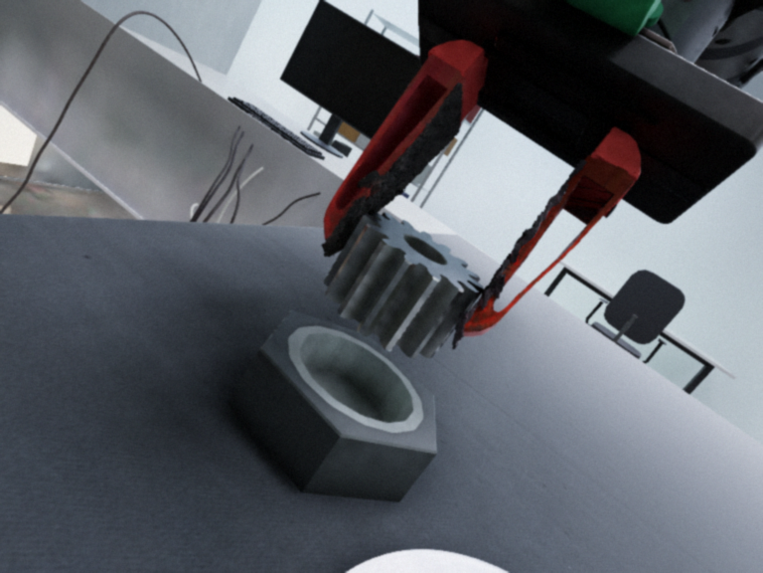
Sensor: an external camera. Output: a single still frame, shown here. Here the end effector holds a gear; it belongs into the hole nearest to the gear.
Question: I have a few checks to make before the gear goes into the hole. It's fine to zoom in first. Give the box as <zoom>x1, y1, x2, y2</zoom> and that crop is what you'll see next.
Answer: <zoom>120, 140, 440, 460</zoom>
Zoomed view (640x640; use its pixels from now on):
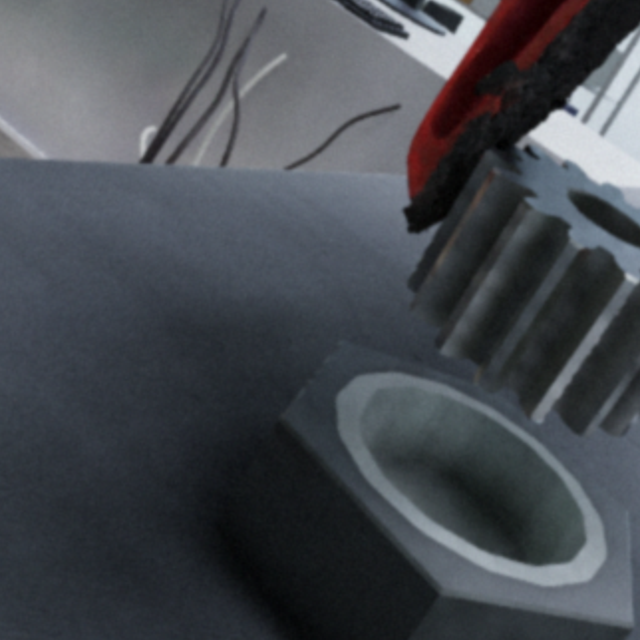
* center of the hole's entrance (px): [475, 469]
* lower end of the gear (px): [523, 347]
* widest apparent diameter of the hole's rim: 265 px
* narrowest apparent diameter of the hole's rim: 118 px
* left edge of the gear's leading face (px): [413, 272]
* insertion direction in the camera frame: [-0.52, 0.81, 0.28]
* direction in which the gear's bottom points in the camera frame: [-0.51, 0.79, 0.34]
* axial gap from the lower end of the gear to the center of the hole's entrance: 23 mm
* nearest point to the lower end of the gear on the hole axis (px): [547, 361]
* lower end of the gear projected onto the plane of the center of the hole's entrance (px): [452, 456]
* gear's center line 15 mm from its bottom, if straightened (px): [574, 270]
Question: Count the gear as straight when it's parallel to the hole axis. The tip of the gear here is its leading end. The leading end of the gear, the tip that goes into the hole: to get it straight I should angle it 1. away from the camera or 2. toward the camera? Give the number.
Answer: 2
